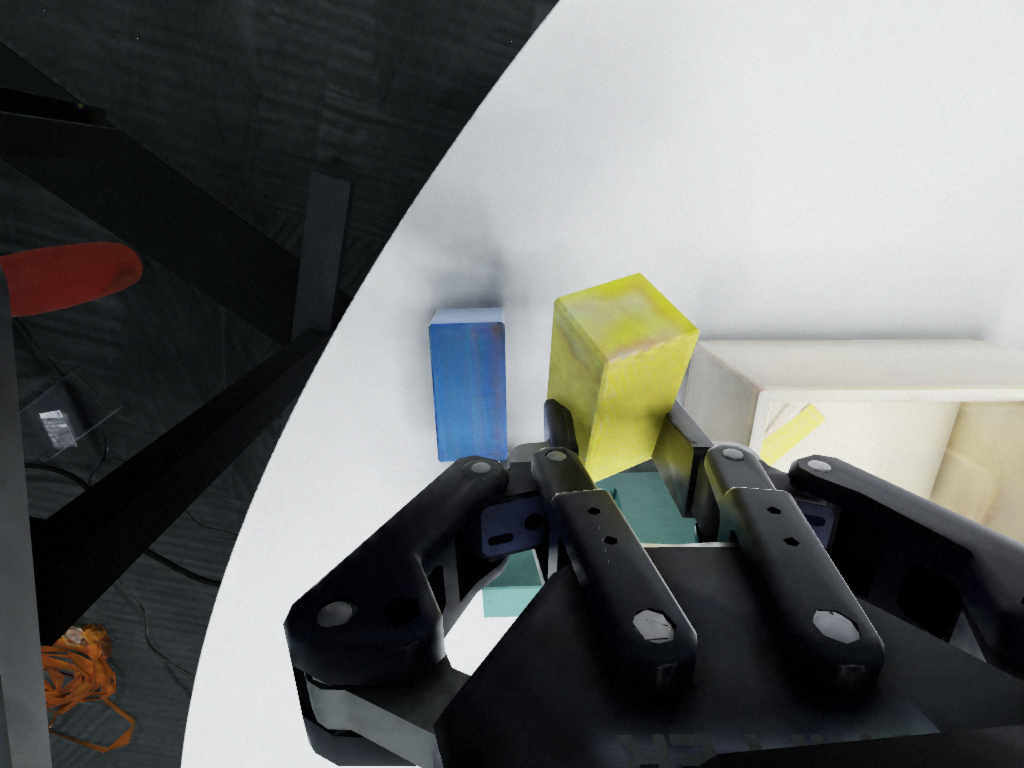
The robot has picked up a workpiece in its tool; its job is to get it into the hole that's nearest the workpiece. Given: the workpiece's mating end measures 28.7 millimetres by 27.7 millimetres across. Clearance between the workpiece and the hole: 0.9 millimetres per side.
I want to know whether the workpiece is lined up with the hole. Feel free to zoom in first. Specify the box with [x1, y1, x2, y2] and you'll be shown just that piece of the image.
[410, 210, 820, 620]
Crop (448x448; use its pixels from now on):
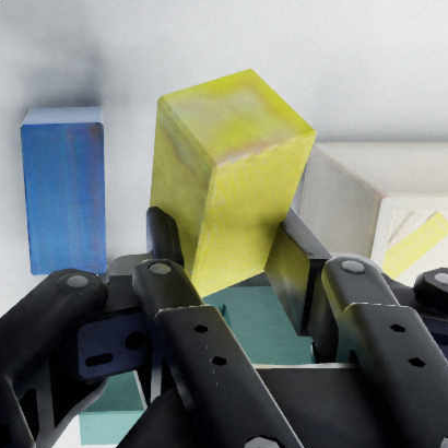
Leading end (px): (205, 253)
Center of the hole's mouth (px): (191, 334)
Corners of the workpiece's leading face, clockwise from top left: (146, 237), (220, 208), (267, 271), (187, 305)
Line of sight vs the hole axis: 42°
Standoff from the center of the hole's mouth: 0.0378 m
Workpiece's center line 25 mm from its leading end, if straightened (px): (212, 188)
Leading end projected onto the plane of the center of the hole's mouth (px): (196, 334)
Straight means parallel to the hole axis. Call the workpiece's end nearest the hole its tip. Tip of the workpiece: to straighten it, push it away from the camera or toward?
Toward
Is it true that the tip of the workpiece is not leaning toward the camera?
Yes
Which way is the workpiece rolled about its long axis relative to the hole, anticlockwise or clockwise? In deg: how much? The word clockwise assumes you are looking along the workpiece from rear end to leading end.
Anticlockwise, 23°
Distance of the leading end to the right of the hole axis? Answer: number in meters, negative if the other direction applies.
0.0019
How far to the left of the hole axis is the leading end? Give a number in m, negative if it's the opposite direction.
-0.0019
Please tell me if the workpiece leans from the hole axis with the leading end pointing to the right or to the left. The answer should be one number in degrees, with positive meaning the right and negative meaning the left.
-3
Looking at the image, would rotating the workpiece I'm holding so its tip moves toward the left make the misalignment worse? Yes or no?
Yes
